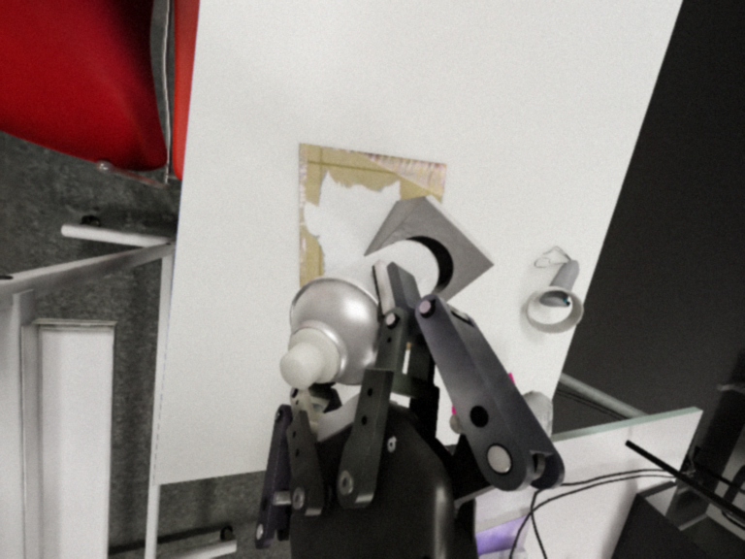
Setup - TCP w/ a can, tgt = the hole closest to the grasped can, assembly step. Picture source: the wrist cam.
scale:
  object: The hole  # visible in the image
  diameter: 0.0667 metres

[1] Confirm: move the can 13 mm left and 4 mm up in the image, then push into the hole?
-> No. That move goes the wrong way. Tilt the can's rear end 3° right and 4° down in the image, pivoting on its leading end. Shift the can 13 mm right and 4 mm up in the image. Then slide it straight in.
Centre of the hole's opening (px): [419, 267]
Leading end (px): [406, 271]
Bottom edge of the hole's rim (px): [417, 297]
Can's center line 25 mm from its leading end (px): [400, 277]
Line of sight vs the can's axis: 21°
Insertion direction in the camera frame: [0.33, -0.33, 0.88]
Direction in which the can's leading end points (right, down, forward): [0.38, -0.27, 0.88]
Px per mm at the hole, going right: 1.0
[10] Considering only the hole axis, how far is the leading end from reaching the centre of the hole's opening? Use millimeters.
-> Hard to tell from this far: probably 0 to 28 mm. A closer look would settle it.
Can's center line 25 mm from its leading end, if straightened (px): [401, 279]
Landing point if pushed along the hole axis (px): [407, 269]
